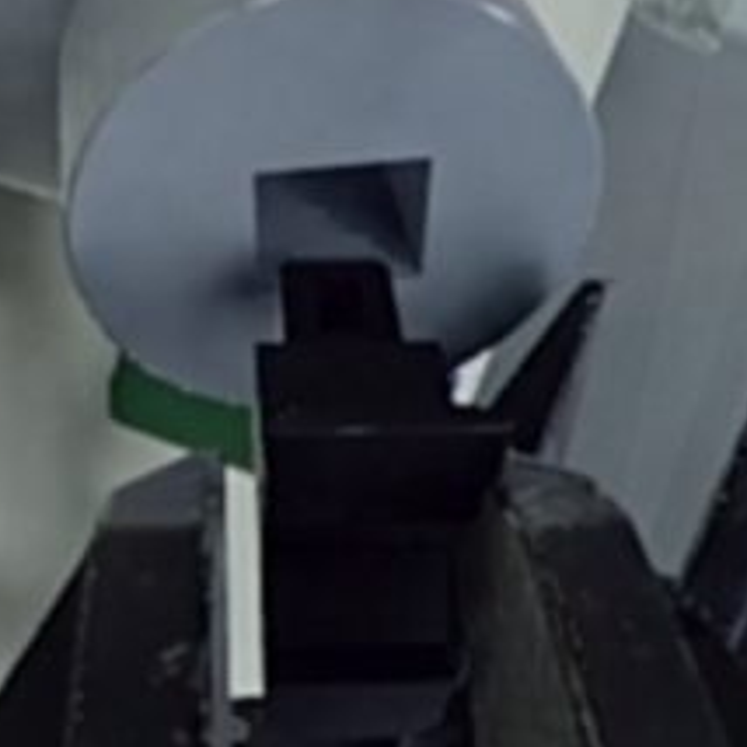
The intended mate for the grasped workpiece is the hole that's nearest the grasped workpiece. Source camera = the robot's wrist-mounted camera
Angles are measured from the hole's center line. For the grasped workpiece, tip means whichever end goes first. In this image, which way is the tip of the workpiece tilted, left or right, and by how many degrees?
Right, 5 degrees
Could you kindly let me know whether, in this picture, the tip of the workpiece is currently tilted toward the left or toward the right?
The tip is tilted toward the right.
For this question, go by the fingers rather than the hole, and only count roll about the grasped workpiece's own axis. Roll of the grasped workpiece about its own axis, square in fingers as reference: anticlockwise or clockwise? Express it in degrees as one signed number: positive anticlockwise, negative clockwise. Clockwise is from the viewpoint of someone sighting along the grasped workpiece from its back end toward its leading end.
-1
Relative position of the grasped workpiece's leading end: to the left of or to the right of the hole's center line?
left
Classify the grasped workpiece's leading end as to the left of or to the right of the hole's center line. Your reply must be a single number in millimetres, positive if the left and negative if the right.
3.0
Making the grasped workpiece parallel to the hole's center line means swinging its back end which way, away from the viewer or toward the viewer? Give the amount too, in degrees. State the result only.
5° away
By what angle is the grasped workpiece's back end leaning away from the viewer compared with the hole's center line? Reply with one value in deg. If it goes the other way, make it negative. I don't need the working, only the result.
-5
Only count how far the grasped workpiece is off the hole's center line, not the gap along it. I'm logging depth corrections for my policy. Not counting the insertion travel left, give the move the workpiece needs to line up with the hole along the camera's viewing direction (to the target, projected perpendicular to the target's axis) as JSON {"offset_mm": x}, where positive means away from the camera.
{"offset_mm": -4.6}
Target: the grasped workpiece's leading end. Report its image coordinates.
(330, 285)
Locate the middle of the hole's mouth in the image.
(342, 227)
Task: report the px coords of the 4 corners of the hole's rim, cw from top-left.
(252, 172), (433, 156), (422, 277), (257, 294)
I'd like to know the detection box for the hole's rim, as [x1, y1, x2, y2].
[252, 156, 433, 294]
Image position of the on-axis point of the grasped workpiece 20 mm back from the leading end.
(346, 413)
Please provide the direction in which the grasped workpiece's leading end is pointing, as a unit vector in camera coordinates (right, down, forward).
[-0.01, -0.74, 0.67]
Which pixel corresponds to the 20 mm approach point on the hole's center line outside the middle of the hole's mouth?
(380, 356)
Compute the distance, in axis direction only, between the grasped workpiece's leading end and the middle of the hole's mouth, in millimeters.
3.6
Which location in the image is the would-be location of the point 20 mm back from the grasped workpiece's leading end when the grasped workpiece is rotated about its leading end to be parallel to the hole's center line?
(365, 420)
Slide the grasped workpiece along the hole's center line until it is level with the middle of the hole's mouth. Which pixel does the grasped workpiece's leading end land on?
(324, 264)
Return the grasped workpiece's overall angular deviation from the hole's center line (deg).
7
